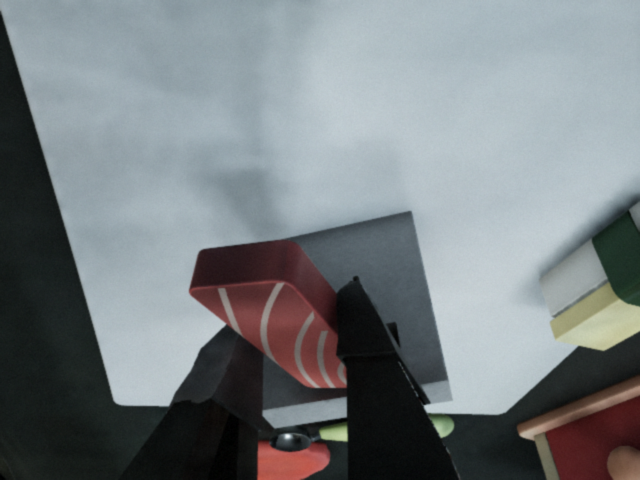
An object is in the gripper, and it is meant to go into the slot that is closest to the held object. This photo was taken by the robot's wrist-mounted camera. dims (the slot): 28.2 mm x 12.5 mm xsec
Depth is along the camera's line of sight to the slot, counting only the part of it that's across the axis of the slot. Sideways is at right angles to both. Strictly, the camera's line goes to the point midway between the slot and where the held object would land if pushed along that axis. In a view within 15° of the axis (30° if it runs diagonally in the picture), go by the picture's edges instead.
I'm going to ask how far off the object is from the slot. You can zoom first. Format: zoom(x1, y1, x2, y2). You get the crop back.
zoom(130, 150, 460, 480)
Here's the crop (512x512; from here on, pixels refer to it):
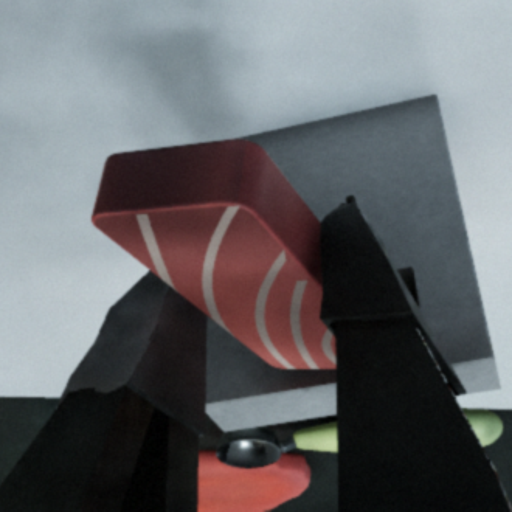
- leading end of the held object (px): (335, 345)
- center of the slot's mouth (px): (355, 301)
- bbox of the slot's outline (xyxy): [293, 266, 420, 337]
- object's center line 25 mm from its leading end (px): (293, 302)
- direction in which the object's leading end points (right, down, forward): [0.36, 0.51, 0.78]
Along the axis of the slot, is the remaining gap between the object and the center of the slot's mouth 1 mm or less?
no
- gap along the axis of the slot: 4.6 mm
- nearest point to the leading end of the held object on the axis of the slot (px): (350, 292)
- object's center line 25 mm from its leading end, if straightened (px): (304, 288)
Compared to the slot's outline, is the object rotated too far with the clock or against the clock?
with
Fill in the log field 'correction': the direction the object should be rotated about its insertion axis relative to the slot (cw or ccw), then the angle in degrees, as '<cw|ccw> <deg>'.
ccw 11
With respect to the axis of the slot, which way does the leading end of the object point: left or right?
right
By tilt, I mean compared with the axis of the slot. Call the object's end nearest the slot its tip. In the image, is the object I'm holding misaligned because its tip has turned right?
Yes
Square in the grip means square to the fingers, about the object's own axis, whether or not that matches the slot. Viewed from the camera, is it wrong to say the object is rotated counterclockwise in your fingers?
Yes
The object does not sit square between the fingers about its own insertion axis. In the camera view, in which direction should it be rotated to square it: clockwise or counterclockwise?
Counterclockwise
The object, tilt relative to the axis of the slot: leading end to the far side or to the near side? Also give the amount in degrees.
3 degrees to the far side
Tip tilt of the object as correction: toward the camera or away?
As correction, the tip should be tilted 3° toward the camera.
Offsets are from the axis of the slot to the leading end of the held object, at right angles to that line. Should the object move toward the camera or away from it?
away
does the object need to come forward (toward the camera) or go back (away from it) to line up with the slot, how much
back, 9.8 mm
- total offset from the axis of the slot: 12.7 mm
